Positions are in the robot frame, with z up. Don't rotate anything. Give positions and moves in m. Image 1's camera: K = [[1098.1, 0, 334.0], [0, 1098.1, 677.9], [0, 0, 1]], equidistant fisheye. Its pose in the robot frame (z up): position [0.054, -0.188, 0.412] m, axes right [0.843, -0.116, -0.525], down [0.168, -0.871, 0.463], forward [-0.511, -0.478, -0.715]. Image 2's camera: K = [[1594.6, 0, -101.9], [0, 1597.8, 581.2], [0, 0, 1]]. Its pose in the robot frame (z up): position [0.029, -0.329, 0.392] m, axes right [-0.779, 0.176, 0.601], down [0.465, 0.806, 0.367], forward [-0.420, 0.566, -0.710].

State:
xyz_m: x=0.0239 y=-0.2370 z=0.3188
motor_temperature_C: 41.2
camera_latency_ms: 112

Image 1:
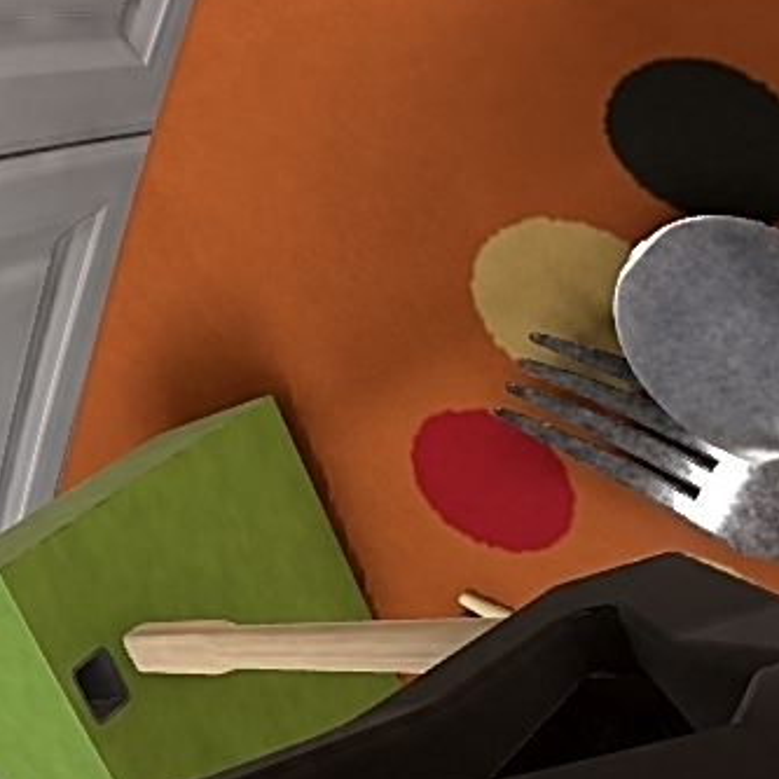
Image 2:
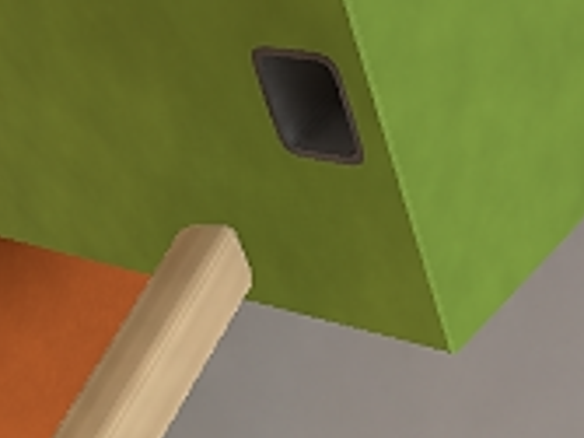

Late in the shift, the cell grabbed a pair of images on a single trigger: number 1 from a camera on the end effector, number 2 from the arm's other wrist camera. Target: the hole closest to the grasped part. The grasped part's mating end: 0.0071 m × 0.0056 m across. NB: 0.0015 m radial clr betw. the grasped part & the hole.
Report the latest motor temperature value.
41.2 C

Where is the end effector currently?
x=0.0239 y=-0.2370 z=0.3188

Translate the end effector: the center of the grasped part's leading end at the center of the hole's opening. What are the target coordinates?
x=0.0126 y=-0.2463 z=0.3194
